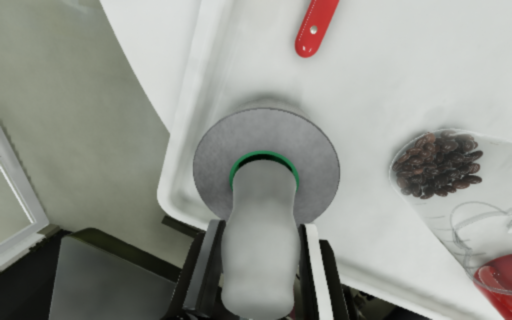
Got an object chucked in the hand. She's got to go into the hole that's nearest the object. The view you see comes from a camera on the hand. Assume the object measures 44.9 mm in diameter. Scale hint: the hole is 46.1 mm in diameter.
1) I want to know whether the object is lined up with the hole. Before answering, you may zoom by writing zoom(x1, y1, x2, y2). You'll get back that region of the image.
zoom(140, 90, 370, 320)
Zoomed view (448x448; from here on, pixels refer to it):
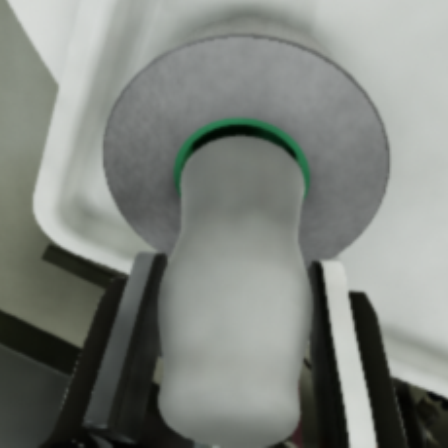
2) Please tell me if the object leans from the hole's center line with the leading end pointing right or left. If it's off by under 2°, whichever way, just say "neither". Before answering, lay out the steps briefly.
Leading end at (241, 187)
50 mm back along its center line: (233, 324)
If it were straight, that would be at (230, 311)
The difference has a component of 3.8 px right
At about 4.25 px/mm, that's 3.8 / 4.25 = 0.9 mm
Its rear end leans asin(0.9 / 50) = 1° that way, so its leading end points left
Final answer: neither
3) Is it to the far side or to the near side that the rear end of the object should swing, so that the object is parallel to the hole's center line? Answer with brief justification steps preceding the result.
If it were straight, the object would be seen about 35° from end-on
It's seen about 41° from end-on
Its rear end leans 41 - 35 = 6° to the far side, so its leading end points to the near side
Final answer: near side
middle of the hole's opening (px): (240, 180)
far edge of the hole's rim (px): (236, 227)
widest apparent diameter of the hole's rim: 123 px
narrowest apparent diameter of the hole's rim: 103 px
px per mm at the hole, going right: 2.7
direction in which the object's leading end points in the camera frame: [0.08, -0.53, 0.85]
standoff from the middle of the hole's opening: 3.9 mm
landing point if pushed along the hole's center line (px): (242, 181)
